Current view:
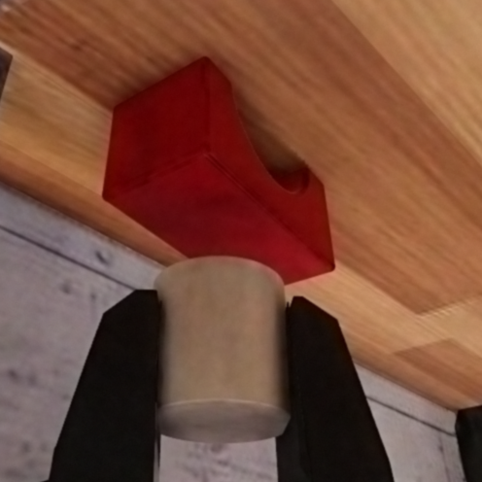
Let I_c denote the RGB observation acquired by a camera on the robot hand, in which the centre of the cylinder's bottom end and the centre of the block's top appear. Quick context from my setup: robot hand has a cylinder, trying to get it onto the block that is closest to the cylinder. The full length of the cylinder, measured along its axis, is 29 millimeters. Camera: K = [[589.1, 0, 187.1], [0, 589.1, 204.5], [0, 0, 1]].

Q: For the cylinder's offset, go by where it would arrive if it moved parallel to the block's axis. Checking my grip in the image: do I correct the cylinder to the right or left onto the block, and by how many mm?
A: Right, 2.4 mm

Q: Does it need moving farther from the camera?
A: Yes.
